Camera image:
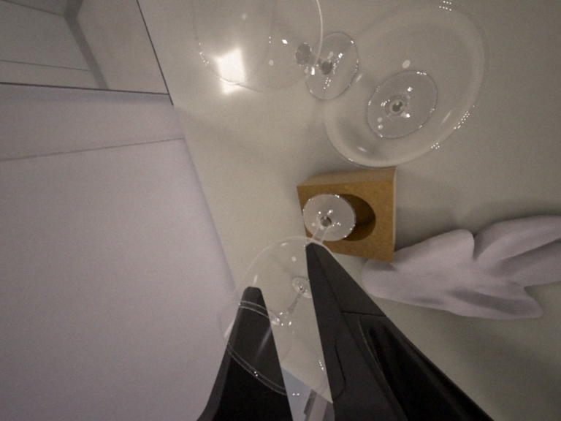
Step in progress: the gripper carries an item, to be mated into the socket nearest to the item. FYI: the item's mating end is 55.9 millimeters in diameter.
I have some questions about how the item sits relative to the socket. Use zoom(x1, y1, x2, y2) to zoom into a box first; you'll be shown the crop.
zoom(190, 140, 430, 380)
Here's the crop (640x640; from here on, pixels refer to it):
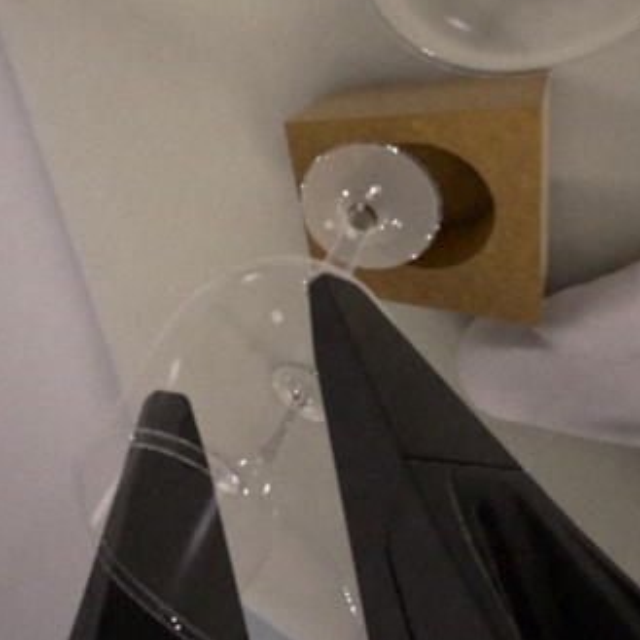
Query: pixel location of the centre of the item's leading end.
(366,206)
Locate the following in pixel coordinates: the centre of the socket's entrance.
(415,208)
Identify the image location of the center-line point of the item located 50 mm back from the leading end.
(337,270)
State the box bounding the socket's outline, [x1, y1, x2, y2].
[348, 142, 495, 269]
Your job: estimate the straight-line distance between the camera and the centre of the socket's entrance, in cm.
20.1 cm
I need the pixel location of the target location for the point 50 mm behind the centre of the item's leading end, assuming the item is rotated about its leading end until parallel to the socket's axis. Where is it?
(315,275)
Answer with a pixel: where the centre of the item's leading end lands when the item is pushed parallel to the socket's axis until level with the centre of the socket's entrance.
(375,194)
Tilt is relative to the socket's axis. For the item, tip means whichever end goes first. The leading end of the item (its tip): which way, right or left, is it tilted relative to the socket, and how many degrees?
Left, 6°
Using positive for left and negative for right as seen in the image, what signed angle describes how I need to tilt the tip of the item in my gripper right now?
-6°
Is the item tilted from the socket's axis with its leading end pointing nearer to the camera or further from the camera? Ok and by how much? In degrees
Further, 8°
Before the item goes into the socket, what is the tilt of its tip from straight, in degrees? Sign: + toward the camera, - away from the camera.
-8°
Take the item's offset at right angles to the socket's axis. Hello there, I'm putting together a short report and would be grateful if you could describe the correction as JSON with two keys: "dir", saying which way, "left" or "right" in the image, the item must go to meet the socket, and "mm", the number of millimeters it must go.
{"dir": "right", "mm": 16.6}
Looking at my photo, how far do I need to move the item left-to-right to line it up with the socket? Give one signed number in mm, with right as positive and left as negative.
+16.6 mm
